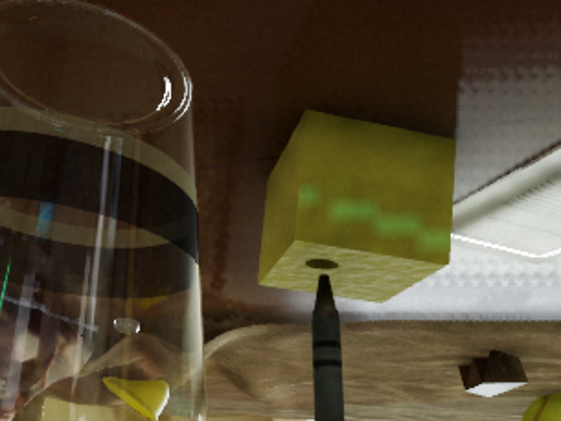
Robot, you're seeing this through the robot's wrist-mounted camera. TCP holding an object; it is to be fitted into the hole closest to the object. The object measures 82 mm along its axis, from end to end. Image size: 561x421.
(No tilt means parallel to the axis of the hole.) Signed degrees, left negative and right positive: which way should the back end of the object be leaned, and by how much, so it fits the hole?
-6°
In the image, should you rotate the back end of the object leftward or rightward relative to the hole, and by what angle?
Leftward, 6°
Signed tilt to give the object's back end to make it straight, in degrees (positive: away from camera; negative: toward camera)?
+8°
